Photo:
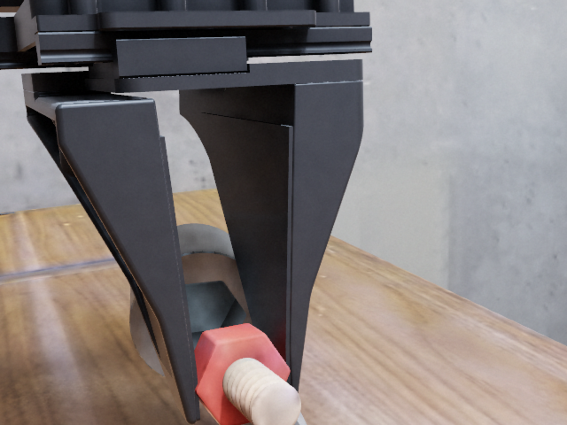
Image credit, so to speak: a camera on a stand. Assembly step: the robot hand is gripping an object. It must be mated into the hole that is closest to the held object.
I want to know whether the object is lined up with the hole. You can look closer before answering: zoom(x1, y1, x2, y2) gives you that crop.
zoom(80, 195, 310, 425)
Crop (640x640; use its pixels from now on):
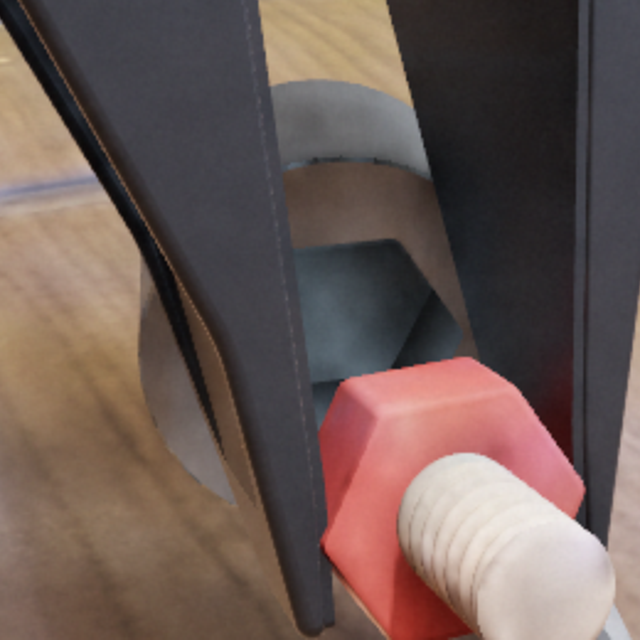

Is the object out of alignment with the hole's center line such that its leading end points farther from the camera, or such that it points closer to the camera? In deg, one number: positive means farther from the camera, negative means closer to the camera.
4

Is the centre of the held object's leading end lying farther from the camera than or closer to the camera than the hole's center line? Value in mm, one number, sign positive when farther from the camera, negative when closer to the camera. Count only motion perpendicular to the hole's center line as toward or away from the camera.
2

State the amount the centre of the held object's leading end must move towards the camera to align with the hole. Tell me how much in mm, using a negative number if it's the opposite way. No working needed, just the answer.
2

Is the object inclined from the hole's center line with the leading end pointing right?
No

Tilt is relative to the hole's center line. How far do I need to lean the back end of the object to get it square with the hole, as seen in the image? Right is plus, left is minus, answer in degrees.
-13°

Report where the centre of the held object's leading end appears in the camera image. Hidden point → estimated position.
[413, 478]

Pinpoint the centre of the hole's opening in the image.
[340, 348]

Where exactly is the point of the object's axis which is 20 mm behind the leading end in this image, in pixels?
[490, 546]

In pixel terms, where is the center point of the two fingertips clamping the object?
[425, 576]

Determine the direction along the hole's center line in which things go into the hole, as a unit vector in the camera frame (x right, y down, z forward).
[-0.20, -0.21, 0.96]

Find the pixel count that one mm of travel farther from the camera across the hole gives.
8.5

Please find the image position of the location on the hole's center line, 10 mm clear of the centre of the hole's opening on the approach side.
[348, 382]

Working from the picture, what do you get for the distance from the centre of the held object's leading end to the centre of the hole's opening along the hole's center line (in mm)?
32

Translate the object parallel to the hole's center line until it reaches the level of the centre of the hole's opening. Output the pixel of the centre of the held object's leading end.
[376, 355]

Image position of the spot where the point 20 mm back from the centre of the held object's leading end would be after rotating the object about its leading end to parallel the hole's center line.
[443, 580]
